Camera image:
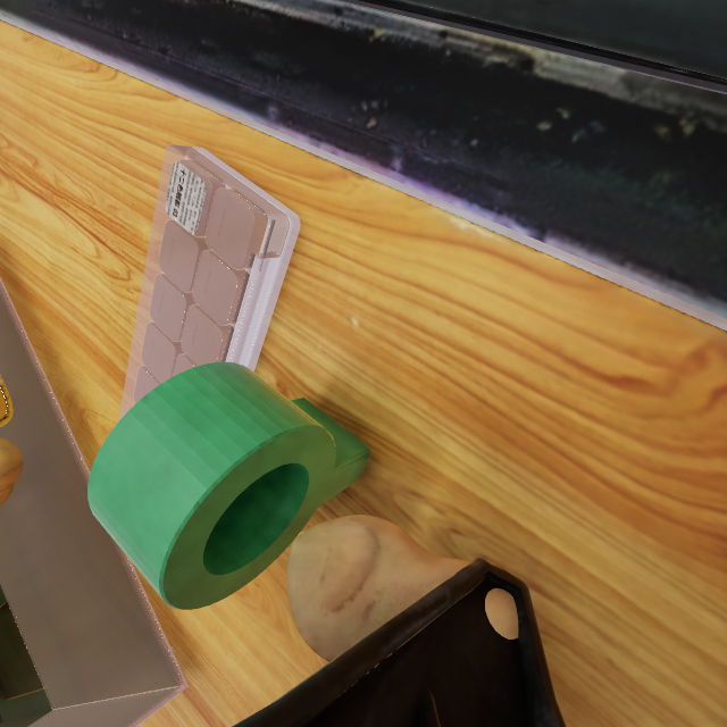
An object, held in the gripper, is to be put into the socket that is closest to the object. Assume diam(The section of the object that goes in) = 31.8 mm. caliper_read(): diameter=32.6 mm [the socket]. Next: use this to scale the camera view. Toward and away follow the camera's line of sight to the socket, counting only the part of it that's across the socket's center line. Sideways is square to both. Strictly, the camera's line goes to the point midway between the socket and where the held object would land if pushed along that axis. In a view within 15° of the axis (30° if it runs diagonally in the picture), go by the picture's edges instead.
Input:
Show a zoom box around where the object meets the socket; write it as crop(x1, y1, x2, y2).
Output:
crop(130, 390, 440, 700)
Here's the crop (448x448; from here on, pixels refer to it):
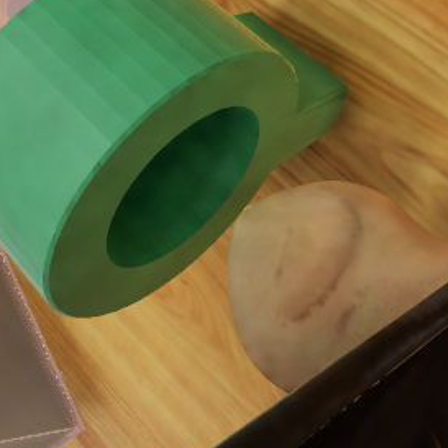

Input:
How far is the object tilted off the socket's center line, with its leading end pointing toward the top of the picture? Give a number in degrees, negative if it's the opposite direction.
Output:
-6

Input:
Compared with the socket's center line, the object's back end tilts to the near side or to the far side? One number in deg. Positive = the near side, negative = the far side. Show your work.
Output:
If it were straight, the object would be seen about 69° from end-on
It's seen about 77° from end-on
Its back end leans 77 - 69 = 8° to the far side, so its leading end points to the near side
Answer: -8
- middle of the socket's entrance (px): x=188, y=187
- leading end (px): x=240, y=217
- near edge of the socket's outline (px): x=154, y=155
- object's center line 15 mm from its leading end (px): x=315, y=273
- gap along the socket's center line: 10.6 mm
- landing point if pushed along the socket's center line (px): x=197, y=176
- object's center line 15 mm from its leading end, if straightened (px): x=306, y=280
